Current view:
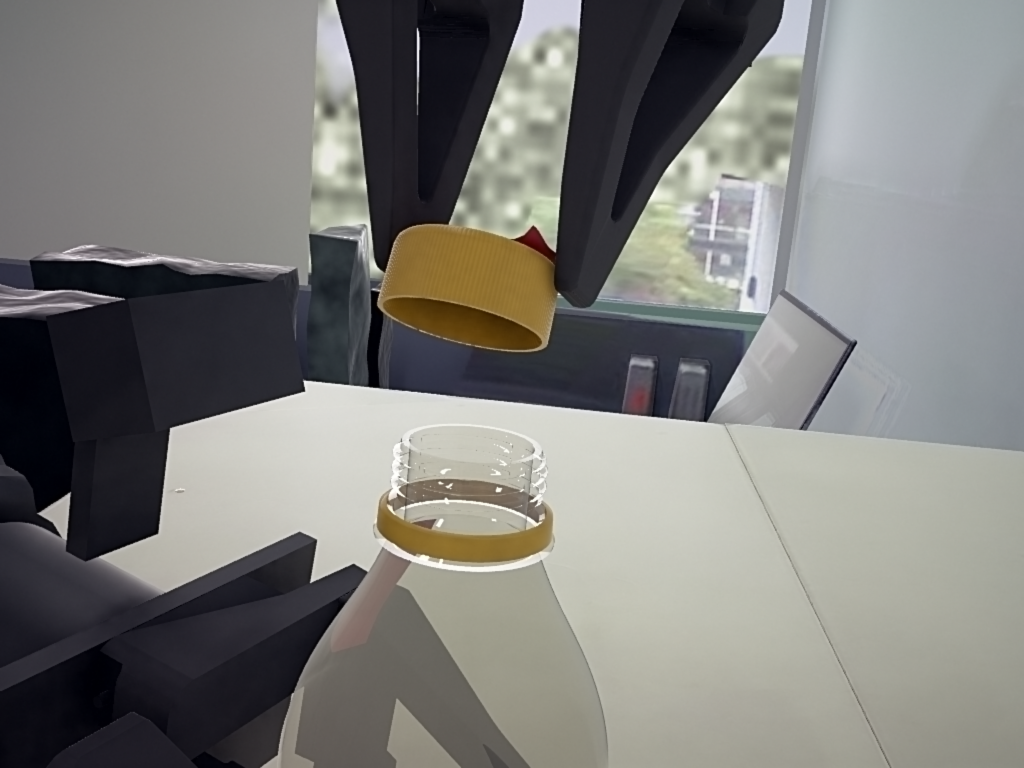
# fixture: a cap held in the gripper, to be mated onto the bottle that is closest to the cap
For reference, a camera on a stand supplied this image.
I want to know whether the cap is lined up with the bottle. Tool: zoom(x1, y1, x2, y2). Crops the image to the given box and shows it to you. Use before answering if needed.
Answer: zoom(290, 220, 600, 530)
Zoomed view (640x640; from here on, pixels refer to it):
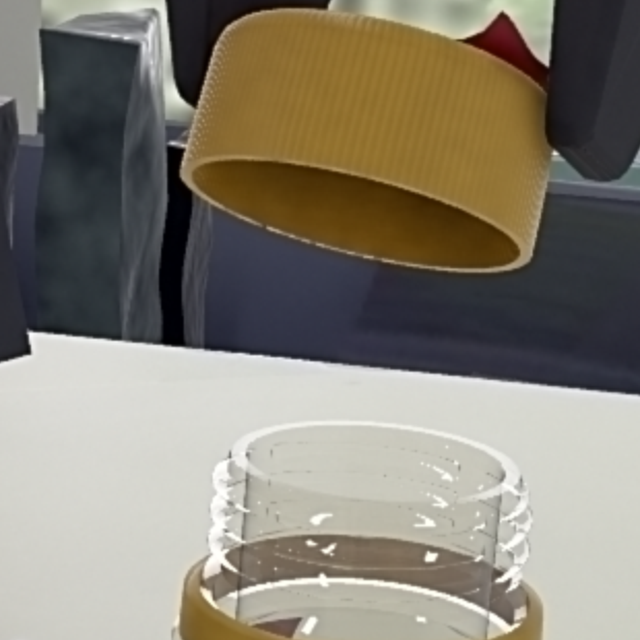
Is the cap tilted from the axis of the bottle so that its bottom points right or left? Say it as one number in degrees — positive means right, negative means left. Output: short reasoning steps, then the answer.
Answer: Bottom at (355, 217)
10 mm back along its center line: (383, 103)
If it were straight, that would be at (364, 96)
The difference has a component of 19.4 px right
At about 12.15 px/mm, that's 19.4 / 12.15 = 1.6 mm
Its back end leans asin(1.6 / 10) = 9° that way, so its bottom points left
So: -9
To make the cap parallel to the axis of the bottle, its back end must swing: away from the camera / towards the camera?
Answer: towards
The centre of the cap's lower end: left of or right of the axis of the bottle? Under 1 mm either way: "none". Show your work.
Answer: Bottom at (355, 217), bottle at (376, 459)
Gap along the axis ≈ 20.4 mm
Pushed straight on, it lands at (338, 453)
Its miss has a component of 37.8 px left
Scale that way ≈ 11.85 px/mm
Offset = 37.8 / 11.85 = 3.2 mm
So: left
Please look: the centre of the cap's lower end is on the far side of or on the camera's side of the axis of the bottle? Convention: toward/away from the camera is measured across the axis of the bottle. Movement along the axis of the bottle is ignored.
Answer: far side
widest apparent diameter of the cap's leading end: 361 px
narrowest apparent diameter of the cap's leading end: 80 px
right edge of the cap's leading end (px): (530, 258)
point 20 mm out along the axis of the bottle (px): (393, 226)
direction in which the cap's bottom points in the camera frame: [-0.22, 0.96, -0.18]
